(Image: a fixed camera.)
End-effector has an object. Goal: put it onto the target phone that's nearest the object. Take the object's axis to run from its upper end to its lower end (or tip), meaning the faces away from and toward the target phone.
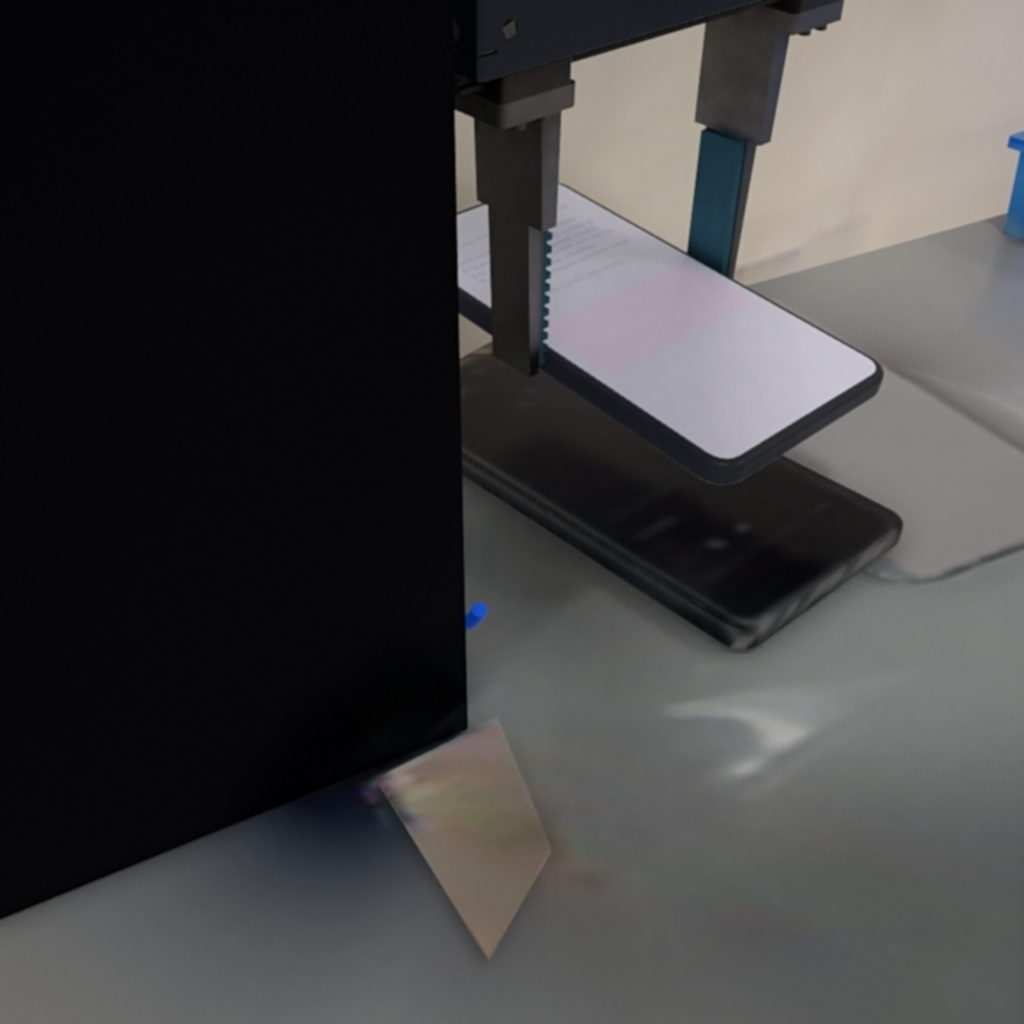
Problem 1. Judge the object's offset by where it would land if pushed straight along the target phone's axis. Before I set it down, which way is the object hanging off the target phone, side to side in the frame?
Left
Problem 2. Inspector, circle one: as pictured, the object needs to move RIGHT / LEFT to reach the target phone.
Right
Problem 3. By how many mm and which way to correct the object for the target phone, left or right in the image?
1.3 mm right
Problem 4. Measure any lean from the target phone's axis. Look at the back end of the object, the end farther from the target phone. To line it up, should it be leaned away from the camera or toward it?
Away
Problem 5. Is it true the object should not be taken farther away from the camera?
Yes
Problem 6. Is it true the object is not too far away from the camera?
No
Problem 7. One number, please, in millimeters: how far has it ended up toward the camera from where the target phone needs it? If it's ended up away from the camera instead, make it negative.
-10.4 mm
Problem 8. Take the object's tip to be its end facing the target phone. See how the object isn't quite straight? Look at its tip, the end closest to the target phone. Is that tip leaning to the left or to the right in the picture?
Left
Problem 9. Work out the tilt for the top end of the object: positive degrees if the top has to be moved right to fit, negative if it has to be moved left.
-4.8°
